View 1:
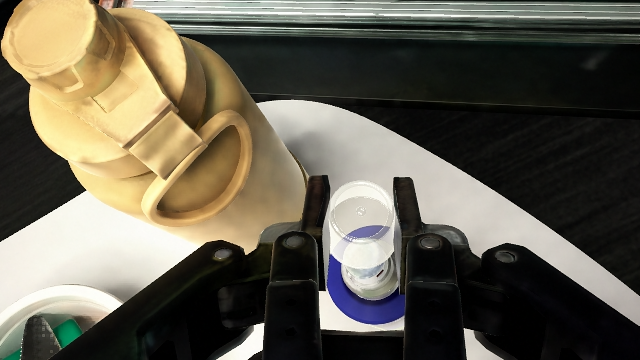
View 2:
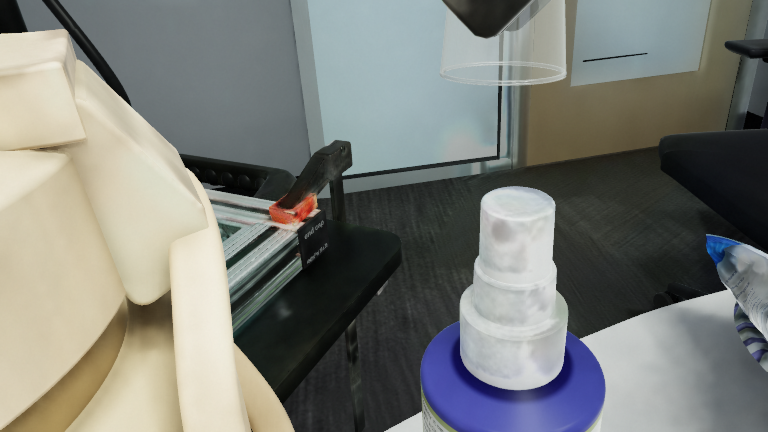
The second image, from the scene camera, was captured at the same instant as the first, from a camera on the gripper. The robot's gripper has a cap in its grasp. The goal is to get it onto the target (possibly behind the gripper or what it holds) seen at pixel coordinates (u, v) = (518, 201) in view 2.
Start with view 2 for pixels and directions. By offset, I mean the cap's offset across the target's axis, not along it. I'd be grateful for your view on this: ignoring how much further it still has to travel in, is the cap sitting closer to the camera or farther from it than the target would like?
farther

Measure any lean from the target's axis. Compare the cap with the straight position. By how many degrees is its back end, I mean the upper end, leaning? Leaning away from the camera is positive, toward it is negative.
+6°

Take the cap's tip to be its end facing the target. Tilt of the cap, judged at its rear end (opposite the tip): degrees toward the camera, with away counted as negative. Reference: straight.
-6°

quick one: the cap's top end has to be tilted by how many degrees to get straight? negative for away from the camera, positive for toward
+6°

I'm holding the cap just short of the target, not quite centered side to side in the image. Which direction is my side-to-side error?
Leftward.

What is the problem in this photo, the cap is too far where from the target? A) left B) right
A
